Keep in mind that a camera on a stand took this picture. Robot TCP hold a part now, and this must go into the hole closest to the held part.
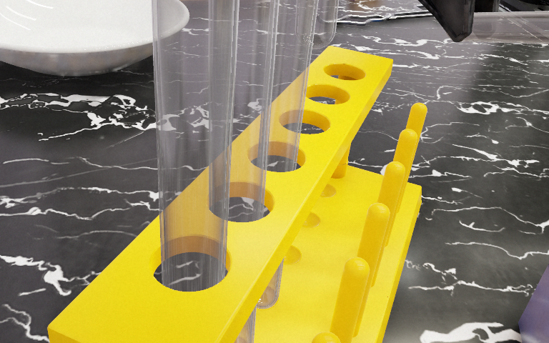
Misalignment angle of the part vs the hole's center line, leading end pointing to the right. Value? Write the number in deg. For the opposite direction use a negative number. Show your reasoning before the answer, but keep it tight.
Leading end at (313, 47)
10 mm back along its center line: (315, 22)
If it were straight, that would be at (317, 21)
The difference has a component of 1.4 px to the left
At about 2.72 px/mm, that's 1.4 / 2.72 = 0.5 mm
Its back end leans asin(0.5 / 10) = 3° that way, so its leading end points to the right
Final answer: 3
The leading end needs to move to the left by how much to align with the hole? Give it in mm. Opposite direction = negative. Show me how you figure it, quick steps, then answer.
Leading end at (313, 47), hole at (304, 120)
Gap along the axis ≈ 34.5 mm
Pushed straight in, it lands at (303, 127)
Its miss has a component of 0.5 px to the left
Scale that way ≈ 2.37 px/mm
Offset = 0.5 / 2.37 = 0.2 mm
Final answer: -0.2
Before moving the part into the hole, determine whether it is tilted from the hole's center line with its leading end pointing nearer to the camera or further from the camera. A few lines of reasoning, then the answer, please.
Leading end at (313, 47)
10 mm back along its center line: (315, 22)
If it were straight, that would be at (317, 21)
The difference has a component of 0.6 px nearer to the camera
At about 0.82 px/mm, that's 0.6 / 0.82 = 0.7 mm
Its back end leans asin(0.7 / 10) = 4° that way, so its leading end points further from the camera
Final answer: further
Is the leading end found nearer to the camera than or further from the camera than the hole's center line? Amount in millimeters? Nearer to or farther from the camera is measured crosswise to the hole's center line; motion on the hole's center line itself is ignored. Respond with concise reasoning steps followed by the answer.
Leading end at (313, 47), hole at (304, 120)
Gap along the axis ≈ 34.5 mm
Pushed straight in, it lands at (303, 127)
Its miss has a component of 6.5 px nearer to the camera
Scale that way ≈ 1.11 px/mm
Offset = 6.5 / 1.11 = 5.9 mm
Final answer: 5.9 mm nearer
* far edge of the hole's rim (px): (306, 109)
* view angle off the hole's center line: 62 degrees
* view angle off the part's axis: 66 degrees
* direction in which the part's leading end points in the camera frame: [-0.03, 0.79, 0.61]
